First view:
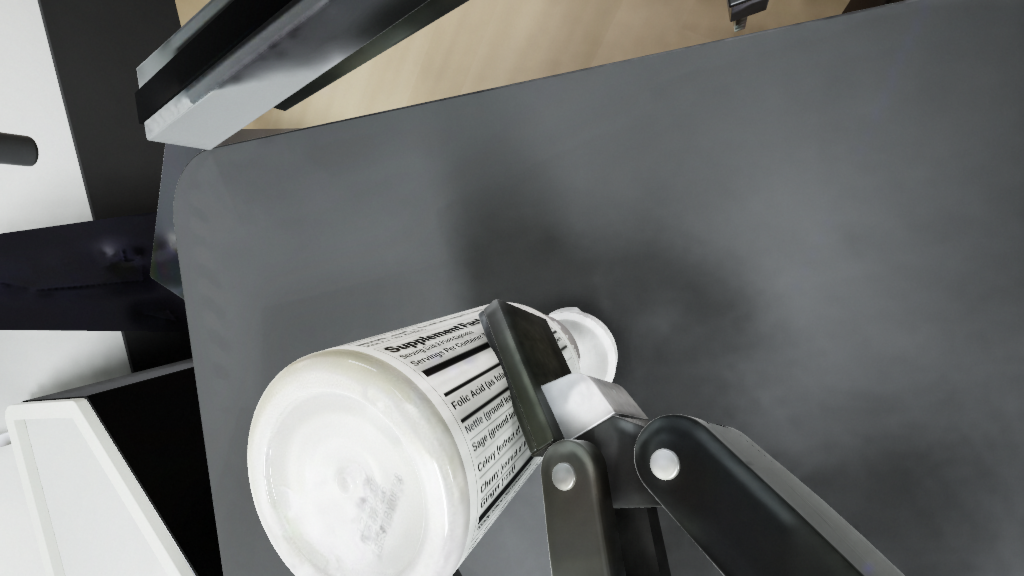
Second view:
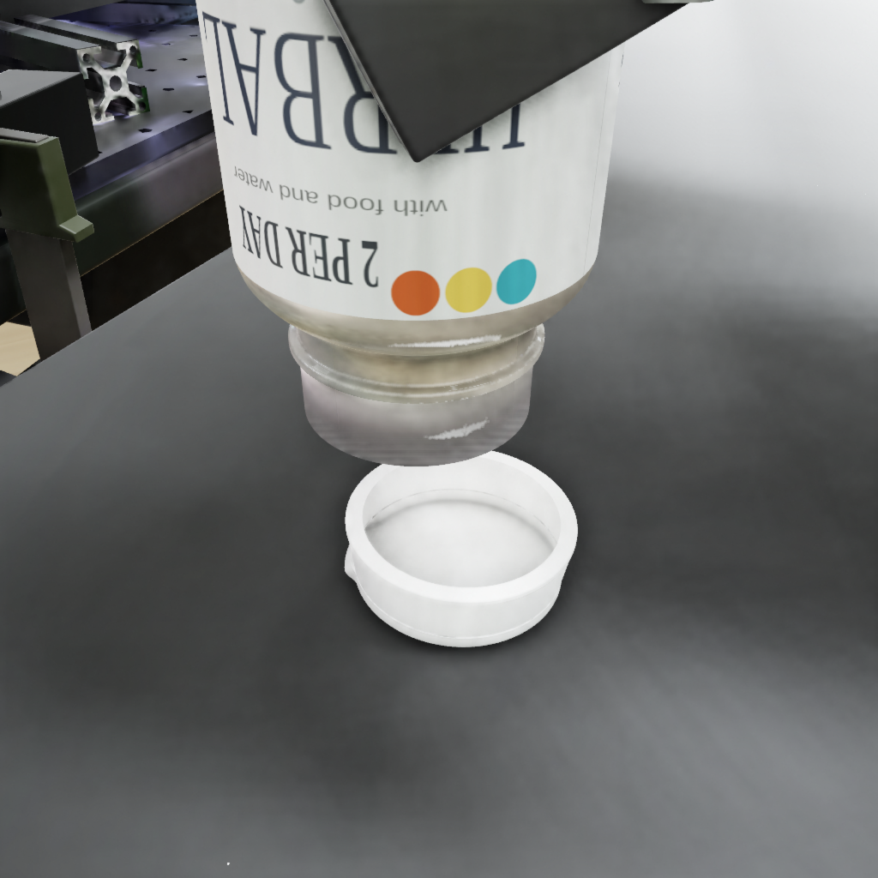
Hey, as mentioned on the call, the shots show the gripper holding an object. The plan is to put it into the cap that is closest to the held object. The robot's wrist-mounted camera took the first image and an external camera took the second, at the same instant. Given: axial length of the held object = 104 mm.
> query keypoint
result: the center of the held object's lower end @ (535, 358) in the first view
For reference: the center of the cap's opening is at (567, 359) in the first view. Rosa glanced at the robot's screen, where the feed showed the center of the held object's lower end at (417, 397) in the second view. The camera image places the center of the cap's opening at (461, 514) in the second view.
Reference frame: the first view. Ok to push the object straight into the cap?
No. Shift the object 6 mm right and 7 mm down in the image. Then slide it straight in.
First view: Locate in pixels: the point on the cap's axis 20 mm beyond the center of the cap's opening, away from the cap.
(553, 372)
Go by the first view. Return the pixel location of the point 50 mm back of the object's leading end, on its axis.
(475, 398)
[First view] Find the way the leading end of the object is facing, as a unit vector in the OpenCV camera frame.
[0.39, -0.09, 0.92]
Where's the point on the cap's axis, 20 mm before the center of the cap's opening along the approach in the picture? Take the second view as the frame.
(468, 422)
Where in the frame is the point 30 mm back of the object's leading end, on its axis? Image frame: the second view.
(416, 213)
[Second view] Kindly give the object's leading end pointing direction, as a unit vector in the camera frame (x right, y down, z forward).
[-0.01, 0.81, 0.59]
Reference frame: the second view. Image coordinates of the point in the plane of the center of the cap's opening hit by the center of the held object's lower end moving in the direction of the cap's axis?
(413, 520)
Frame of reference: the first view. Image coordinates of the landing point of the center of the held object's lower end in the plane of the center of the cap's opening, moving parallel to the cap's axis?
(555, 343)
